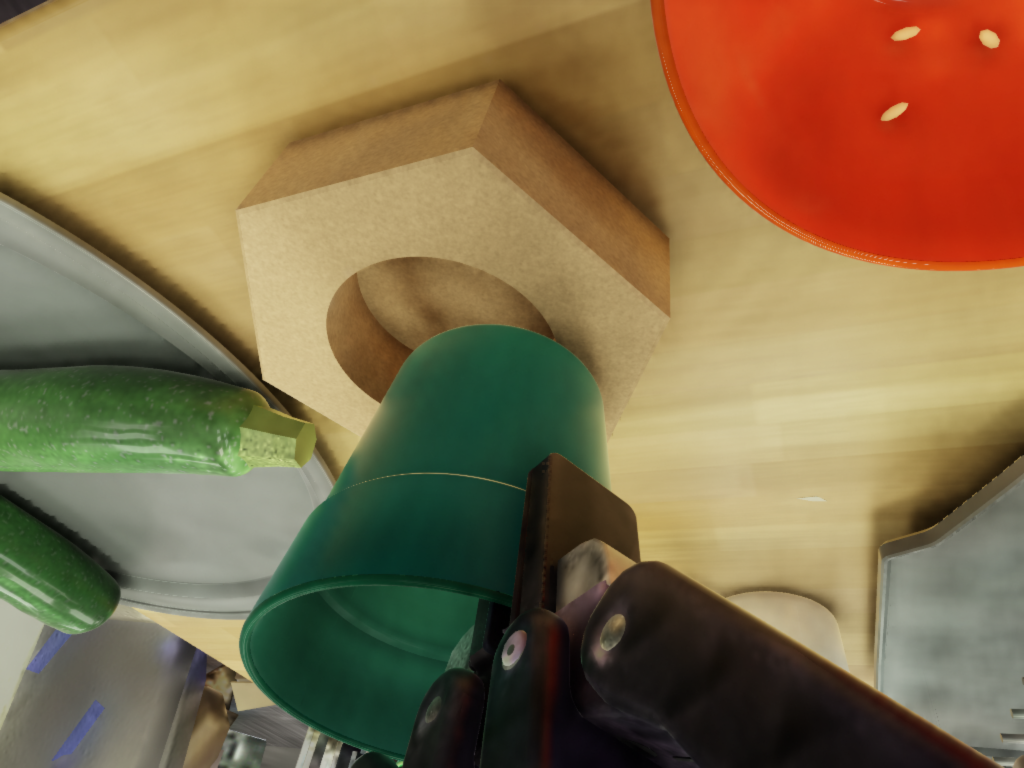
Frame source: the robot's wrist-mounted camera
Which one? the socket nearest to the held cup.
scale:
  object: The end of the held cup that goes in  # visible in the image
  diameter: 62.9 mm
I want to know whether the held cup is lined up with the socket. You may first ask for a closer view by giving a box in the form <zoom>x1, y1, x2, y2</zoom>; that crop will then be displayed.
<zoom>220, 148, 840, 768</zoom>
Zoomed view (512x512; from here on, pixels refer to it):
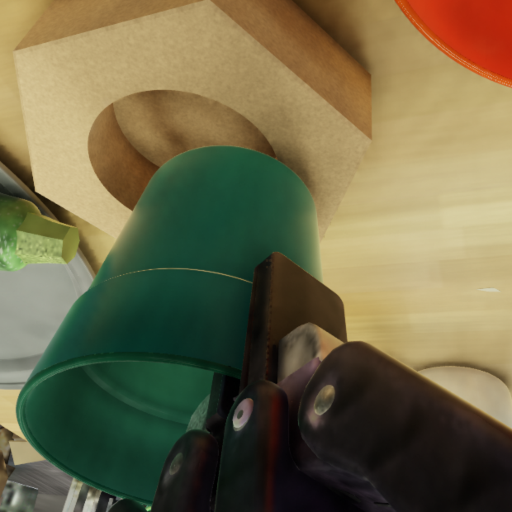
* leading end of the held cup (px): [230, 211]
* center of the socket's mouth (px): [183, 170]
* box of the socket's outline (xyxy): [87, 89, 280, 231]
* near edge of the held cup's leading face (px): [251, 146]
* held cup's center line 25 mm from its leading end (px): [219, 265]
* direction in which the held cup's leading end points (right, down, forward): [0.12, -0.64, 0.76]
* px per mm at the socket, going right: 3.0
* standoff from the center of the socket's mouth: 0.0052 m
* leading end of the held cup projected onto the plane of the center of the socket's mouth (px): [233, 200]
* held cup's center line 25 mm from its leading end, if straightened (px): [217, 271]
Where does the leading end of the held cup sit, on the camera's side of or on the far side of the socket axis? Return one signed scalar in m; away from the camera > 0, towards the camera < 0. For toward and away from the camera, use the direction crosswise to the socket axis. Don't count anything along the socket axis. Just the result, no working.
0.0081
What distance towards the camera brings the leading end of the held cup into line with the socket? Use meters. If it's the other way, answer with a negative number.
0.0081
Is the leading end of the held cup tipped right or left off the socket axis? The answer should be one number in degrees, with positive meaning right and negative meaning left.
0
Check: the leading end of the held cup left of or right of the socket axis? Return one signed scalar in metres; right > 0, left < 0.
0.0192
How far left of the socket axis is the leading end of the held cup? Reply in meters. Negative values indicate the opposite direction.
-0.0192
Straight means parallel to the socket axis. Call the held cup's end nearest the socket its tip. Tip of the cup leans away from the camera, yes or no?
Yes
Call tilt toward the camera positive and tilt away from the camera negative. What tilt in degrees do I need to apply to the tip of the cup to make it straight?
+7°
